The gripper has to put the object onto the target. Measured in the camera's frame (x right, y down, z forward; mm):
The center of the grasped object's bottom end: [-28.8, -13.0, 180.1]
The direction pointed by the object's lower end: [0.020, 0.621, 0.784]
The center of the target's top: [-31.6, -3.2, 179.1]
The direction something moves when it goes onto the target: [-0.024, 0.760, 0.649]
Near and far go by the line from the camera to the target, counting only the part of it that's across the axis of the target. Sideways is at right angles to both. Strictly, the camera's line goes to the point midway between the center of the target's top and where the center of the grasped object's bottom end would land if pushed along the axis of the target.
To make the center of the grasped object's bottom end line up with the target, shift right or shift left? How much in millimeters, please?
left, 4 mm
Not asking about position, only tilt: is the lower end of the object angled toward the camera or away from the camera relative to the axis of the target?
away
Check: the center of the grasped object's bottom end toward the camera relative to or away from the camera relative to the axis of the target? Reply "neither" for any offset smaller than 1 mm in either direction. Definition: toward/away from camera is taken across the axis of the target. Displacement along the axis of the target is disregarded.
away
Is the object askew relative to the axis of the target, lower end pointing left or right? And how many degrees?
right, 4.6°
